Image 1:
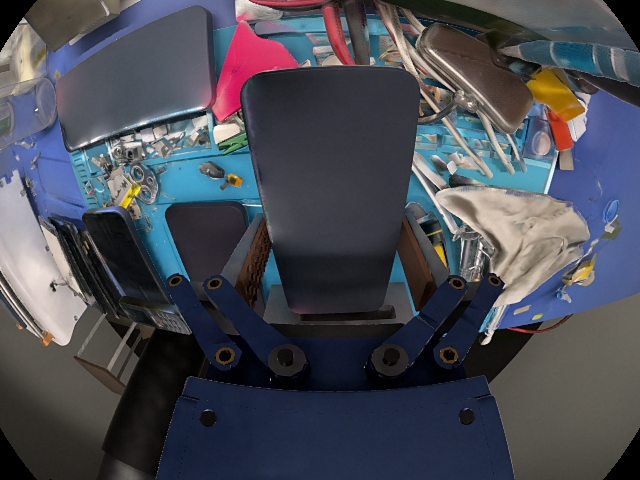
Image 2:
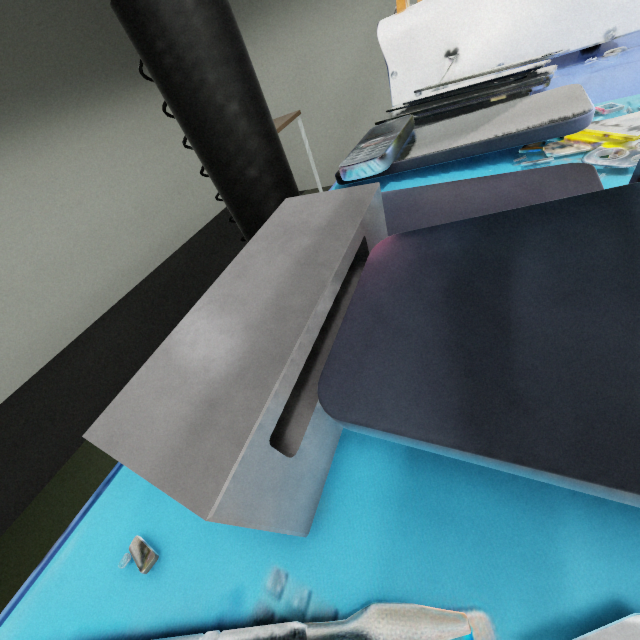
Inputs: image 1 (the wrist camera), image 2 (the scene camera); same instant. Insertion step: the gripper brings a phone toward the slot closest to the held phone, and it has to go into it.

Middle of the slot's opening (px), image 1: (347, 313)
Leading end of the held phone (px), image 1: (335, 308)
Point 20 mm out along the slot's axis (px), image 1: (347, 296)
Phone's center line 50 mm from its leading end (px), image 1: (335, 267)
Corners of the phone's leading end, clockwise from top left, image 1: (297, 304), (374, 301), (375, 311), (296, 314)
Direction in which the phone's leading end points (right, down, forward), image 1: [0.06, 0.73, 0.68]
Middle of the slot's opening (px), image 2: (336, 326)
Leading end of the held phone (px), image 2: (352, 314)
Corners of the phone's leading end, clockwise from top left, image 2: (371, 244), (379, 264), (327, 407), (311, 392)
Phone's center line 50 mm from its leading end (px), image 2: (546, 307)
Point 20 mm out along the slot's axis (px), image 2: (401, 332)
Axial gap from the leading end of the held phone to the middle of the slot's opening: 1.8 mm
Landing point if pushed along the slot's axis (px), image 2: (347, 313)
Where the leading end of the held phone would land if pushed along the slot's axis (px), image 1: (336, 309)
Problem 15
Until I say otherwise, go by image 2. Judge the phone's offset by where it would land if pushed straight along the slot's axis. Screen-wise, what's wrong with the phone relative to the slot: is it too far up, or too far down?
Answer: It's too far up on the screen.
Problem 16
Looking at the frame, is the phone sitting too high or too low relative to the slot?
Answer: Too high
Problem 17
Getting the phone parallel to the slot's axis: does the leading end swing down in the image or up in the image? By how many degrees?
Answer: Up, 5 deg
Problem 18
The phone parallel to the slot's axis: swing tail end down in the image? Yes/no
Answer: Yes
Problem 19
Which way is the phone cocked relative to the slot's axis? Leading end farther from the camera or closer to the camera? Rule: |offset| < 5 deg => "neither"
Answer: Farther
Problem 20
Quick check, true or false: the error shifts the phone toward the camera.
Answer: False
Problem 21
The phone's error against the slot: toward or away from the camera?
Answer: Away
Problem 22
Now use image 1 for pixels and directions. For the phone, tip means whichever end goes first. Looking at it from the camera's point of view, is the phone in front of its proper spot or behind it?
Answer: behind
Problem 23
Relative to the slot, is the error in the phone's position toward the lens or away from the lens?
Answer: Away from the lens
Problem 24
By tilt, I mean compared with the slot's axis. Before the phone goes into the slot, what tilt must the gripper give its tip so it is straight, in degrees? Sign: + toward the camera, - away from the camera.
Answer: +9°
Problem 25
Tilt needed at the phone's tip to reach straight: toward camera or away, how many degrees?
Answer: Toward, 9°
